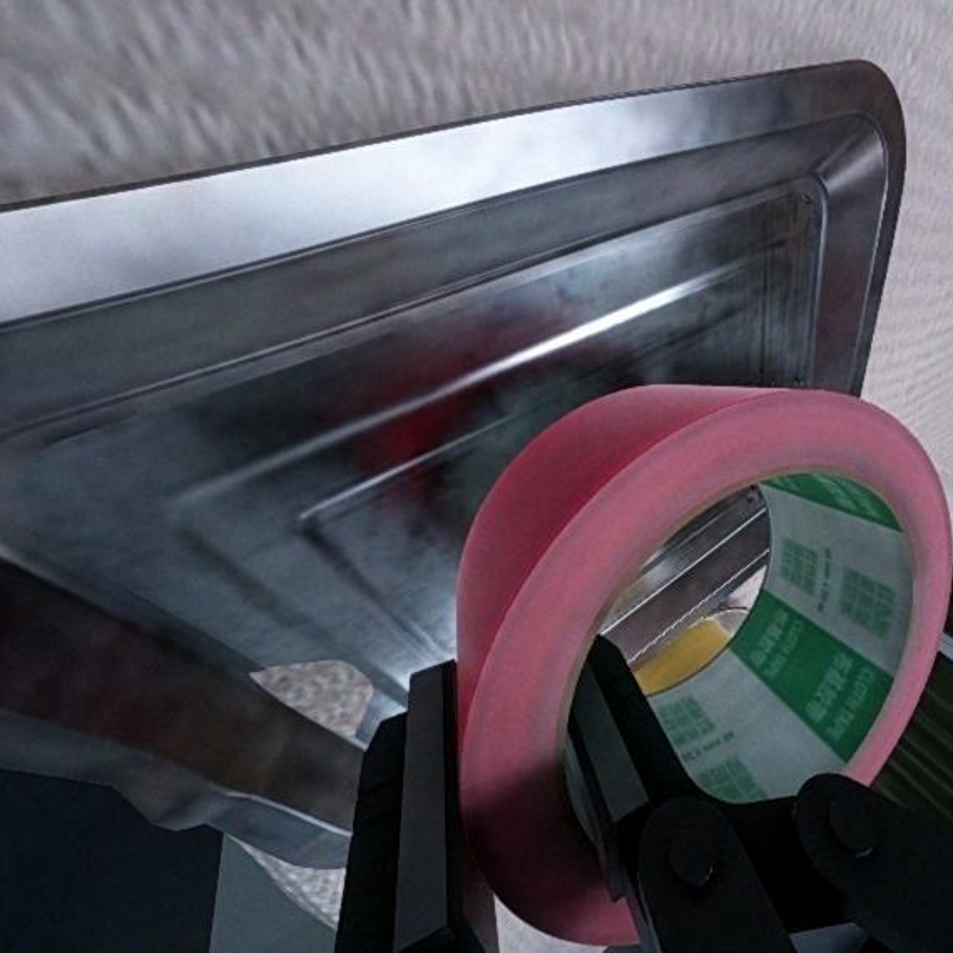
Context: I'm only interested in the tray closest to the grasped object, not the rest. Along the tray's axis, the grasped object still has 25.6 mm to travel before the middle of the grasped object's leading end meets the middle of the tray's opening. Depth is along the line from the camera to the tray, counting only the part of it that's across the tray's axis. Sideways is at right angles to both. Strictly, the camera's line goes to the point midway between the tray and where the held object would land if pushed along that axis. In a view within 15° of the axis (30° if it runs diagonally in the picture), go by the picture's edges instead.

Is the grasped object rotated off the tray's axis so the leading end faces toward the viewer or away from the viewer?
away
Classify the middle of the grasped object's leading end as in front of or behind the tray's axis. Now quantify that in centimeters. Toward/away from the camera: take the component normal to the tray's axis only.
0.2 cm in front
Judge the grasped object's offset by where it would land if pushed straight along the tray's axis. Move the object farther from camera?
Yes
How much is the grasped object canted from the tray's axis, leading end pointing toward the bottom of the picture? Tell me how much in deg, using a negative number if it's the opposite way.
2
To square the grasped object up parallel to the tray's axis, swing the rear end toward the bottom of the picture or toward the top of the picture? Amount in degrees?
2° down
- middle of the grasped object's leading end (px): x=660, y=573
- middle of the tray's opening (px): x=637, y=499
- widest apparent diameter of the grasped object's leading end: 386 px
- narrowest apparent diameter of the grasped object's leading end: 308 px
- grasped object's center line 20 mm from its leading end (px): x=701, y=612
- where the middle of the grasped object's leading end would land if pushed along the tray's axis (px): x=610, y=524
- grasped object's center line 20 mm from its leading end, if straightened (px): x=712, y=625
